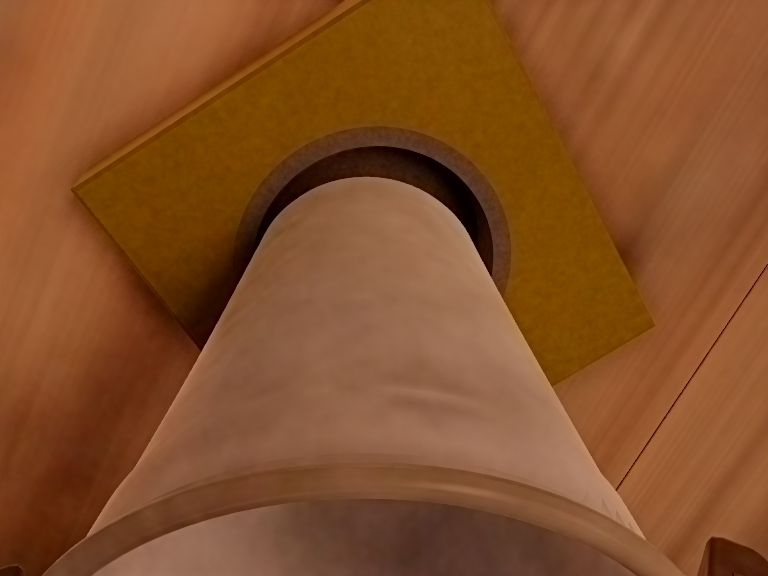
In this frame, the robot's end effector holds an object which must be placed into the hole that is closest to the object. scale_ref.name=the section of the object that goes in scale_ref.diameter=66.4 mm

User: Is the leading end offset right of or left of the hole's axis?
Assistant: Left

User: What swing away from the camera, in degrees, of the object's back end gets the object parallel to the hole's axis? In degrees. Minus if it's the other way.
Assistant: -8.3

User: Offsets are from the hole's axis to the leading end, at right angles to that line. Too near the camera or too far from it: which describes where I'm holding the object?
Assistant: Too near the camera.

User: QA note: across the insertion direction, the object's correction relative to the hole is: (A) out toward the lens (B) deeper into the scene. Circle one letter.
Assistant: B
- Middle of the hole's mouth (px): (375, 266)
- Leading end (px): (367, 274)
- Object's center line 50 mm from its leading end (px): (366, 390)
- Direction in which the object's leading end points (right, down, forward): [-0.01, -0.54, 0.84]
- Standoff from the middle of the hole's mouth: 7.9 mm
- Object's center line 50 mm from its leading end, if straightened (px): (393, 354)
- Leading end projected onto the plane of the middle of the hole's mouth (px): (364, 264)
